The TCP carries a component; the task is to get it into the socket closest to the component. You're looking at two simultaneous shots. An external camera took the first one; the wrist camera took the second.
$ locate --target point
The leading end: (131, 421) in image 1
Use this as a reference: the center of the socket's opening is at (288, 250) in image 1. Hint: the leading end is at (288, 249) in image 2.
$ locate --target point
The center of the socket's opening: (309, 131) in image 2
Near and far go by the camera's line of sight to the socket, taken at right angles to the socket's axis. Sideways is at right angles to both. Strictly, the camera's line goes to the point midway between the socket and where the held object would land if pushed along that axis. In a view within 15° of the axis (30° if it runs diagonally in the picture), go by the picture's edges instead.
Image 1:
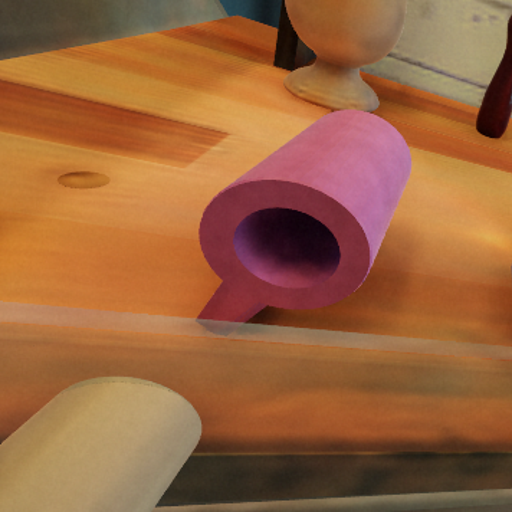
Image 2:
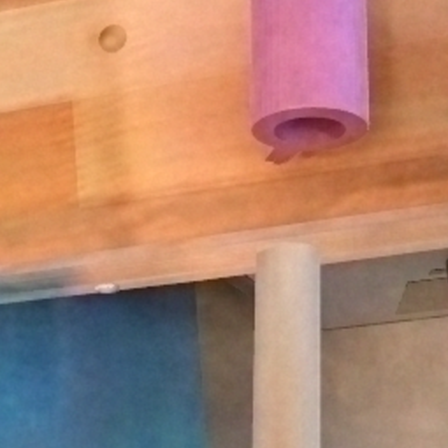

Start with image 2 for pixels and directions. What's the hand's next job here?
Swing the component's tail end 3 deg away from the viewer, pivoting on its leading end. Move the component 5.2 mm to the right and 11.0 mm toward the viewer. Then push it straight in.

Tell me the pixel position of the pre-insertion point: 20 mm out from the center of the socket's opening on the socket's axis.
(310, 219)

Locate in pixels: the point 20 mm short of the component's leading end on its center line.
(286, 334)

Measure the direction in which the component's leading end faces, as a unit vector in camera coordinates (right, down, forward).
[0.02, -0.98, 0.18]

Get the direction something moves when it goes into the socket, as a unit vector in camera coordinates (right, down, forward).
[-0.01, -0.99, 0.13]

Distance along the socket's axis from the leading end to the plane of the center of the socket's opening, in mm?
24.4 mm

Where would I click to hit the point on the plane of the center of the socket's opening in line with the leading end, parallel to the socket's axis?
(287, 148)

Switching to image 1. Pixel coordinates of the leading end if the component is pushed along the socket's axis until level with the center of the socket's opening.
(241, 290)

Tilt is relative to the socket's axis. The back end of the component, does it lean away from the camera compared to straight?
No

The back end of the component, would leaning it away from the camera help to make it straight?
Yes
